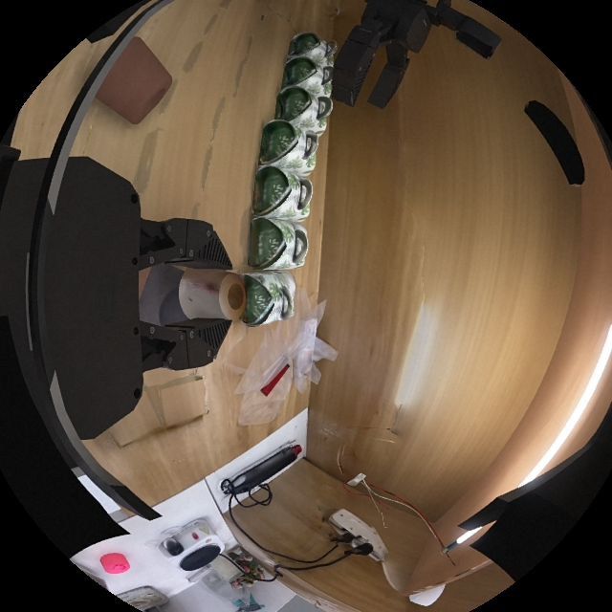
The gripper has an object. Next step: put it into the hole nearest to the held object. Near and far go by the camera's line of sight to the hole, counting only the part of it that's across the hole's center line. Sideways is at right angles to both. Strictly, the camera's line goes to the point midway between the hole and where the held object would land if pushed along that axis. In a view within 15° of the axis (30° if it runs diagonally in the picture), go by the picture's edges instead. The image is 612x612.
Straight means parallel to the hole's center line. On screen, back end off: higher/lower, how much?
Higher, 17°
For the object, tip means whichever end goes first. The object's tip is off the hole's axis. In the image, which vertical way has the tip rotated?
Down
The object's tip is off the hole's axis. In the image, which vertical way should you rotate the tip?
Up
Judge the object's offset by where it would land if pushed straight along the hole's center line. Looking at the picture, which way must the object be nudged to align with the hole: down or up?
Down
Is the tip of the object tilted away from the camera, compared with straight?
No
